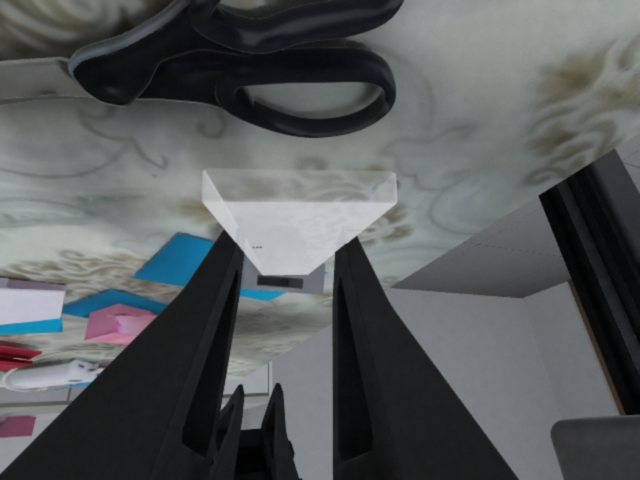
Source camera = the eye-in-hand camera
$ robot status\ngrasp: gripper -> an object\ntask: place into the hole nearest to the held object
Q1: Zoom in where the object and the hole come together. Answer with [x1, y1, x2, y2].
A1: [230, 160, 420, 350]
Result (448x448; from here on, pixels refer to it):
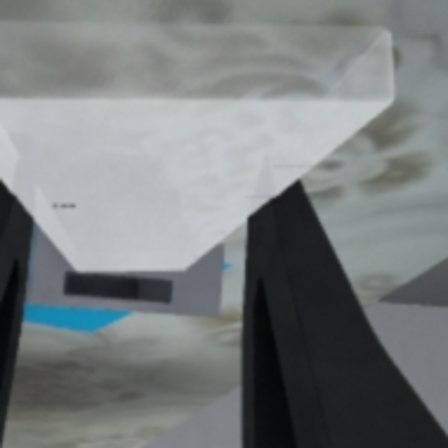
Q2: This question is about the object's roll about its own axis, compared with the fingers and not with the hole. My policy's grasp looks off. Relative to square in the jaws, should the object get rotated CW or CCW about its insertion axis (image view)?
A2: CW
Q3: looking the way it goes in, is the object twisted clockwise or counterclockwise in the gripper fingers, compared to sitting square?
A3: counterclockwise
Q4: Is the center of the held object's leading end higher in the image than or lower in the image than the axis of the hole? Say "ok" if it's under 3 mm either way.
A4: higher
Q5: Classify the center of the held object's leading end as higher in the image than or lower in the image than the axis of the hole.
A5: higher
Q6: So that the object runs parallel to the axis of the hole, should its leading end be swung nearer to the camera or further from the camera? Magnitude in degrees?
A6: nearer, 16°
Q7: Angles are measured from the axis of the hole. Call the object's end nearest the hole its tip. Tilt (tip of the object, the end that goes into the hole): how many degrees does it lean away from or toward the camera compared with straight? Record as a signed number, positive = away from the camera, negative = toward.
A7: 16°
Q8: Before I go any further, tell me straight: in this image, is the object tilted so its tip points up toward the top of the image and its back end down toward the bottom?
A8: No
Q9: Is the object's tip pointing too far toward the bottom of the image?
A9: Yes
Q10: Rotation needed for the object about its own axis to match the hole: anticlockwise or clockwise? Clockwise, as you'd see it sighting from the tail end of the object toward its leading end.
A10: clockwise
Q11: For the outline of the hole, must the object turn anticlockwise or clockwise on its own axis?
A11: clockwise
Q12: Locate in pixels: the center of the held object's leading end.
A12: (130, 262)
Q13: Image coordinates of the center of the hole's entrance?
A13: (119, 287)
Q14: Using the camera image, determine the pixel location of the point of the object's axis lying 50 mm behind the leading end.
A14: (133, 246)
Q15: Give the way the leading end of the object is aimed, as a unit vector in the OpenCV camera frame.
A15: [-0.10, 0.15, 0.98]
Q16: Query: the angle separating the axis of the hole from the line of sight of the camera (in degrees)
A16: 16°
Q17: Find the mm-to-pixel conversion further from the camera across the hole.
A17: 3.4
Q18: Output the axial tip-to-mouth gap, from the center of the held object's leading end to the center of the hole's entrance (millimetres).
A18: 5 mm
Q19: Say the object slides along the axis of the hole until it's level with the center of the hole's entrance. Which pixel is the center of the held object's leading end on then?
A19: (125, 262)
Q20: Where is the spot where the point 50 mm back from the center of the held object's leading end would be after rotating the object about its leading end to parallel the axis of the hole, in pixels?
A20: (194, 261)
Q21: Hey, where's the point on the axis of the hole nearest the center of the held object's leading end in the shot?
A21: (124, 288)
